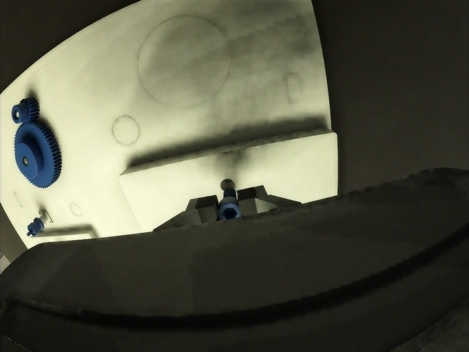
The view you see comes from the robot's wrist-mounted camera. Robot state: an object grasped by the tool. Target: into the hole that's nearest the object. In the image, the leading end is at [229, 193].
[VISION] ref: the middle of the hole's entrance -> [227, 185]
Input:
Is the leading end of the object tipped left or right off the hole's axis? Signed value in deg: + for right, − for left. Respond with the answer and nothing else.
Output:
0
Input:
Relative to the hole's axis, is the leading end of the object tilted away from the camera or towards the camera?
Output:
away
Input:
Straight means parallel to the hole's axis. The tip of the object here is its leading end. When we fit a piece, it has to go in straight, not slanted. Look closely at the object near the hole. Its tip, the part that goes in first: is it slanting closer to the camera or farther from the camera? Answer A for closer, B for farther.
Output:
B
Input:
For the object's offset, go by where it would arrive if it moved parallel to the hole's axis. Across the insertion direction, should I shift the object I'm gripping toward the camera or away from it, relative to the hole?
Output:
I should shift it toward the camera.
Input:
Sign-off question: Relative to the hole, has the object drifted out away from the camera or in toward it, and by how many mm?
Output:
Out away from the camera, 4 mm
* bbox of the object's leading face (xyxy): [223, 187, 236, 199]
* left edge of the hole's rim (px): [220, 185]
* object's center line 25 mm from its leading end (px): [229, 210]
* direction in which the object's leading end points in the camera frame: [-0.01, -0.30, 0.95]
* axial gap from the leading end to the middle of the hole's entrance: 4 mm
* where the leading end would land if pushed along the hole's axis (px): [229, 190]
